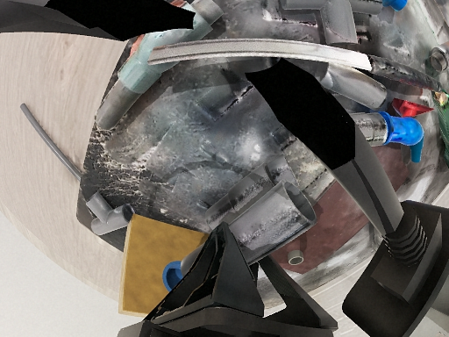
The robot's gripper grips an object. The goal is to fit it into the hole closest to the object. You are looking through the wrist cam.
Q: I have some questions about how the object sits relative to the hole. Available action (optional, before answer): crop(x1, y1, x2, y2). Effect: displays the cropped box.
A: crop(160, 147, 350, 337)
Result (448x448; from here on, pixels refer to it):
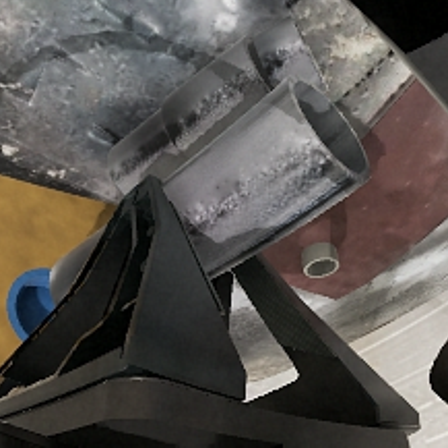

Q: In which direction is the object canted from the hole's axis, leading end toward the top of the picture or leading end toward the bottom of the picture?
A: up

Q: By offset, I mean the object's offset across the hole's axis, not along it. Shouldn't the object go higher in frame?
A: Yes

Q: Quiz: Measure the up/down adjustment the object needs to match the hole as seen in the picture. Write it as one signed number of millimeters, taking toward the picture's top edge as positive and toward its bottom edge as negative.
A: +1.4 mm

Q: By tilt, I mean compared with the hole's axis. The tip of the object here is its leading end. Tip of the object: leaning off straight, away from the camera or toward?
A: Toward

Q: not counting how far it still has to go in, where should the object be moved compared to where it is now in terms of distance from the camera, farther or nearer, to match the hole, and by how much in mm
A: farther, 3.5 mm
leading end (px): (87, 292)
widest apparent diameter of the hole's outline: 80 px
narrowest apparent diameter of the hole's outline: 66 px
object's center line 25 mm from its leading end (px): (128, 268)
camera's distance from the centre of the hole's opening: 20.5 cm
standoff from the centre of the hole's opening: 34.3 mm
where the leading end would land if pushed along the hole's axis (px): (49, 318)
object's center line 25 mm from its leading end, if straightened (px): (123, 265)
